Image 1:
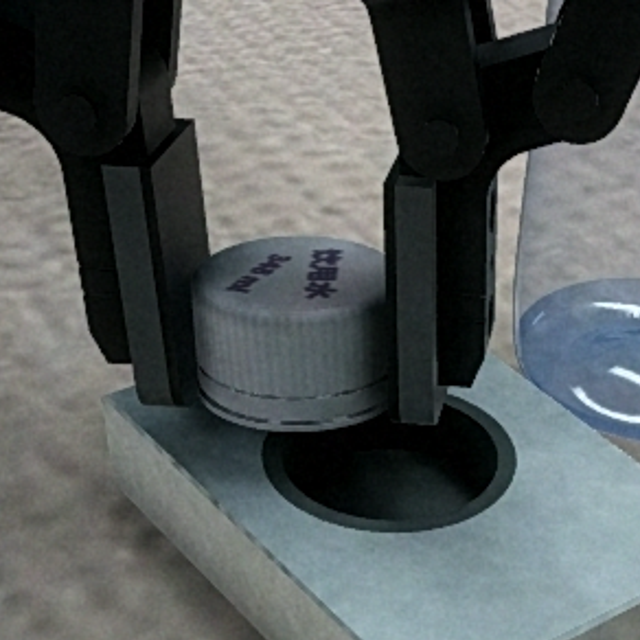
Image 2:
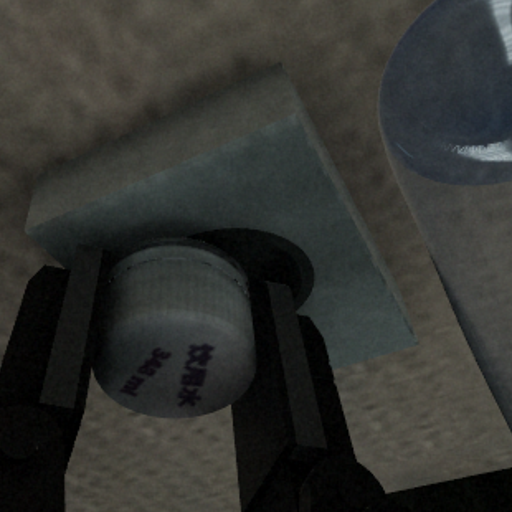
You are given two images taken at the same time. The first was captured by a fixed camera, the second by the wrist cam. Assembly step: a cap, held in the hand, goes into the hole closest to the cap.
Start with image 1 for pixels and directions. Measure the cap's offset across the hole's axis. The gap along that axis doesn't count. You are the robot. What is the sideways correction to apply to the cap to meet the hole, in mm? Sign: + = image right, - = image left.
+13 mm

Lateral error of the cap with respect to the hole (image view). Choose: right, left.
Left

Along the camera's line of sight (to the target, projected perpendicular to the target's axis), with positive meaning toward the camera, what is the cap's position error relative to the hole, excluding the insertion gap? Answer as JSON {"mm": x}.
{"mm": -7}

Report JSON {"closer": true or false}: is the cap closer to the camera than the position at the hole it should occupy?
{"closer": false}

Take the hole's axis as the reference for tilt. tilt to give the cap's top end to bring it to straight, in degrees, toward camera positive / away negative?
+7°

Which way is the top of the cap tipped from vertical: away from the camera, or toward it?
away

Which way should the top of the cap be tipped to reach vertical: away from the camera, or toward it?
toward

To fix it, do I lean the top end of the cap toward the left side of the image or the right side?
Right side

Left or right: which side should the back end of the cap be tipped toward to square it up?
Right

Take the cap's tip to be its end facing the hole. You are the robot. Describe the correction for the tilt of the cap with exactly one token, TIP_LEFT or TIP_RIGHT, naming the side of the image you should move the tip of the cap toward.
TIP_LEFT
